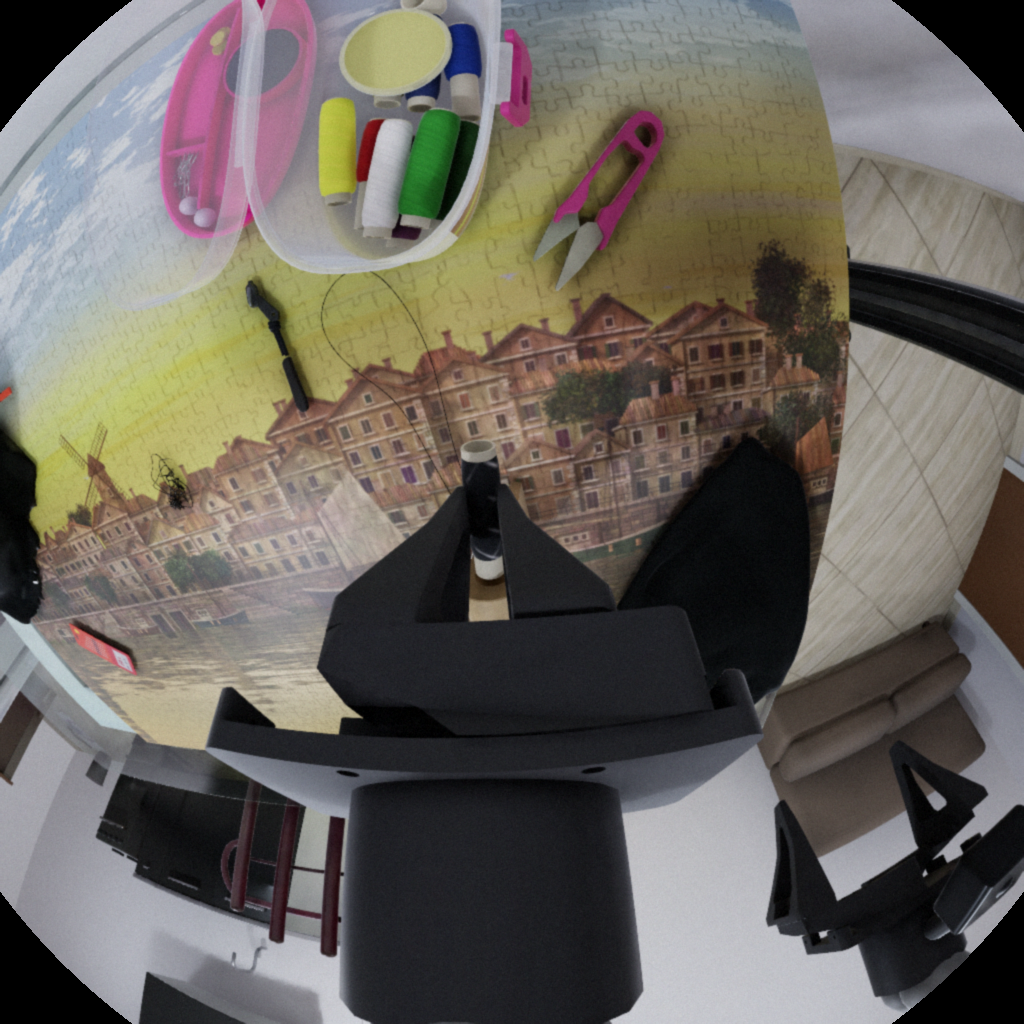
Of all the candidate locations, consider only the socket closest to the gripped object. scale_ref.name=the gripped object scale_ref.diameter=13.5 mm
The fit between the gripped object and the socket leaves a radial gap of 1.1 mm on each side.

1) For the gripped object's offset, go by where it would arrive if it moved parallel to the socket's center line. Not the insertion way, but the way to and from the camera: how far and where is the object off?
2 mm too close to the camera
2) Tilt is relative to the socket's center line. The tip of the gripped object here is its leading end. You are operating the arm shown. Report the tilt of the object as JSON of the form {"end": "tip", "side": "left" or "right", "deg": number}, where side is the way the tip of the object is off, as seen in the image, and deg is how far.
{"end": "tip", "side": "left", "deg": 9}
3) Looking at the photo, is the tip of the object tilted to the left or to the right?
To the left.
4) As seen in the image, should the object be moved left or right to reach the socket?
Right
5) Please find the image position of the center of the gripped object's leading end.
(490, 569)
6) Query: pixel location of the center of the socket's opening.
(494, 572)
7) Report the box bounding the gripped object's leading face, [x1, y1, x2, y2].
[475, 560, 505, 579]
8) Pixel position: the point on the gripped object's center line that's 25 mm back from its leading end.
(485, 516)
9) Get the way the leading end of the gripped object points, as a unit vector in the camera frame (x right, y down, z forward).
[0.05, 0.85, 0.53]
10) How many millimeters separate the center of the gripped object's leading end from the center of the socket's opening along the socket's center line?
3 mm
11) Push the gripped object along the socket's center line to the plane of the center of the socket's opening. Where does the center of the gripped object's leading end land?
(492, 576)
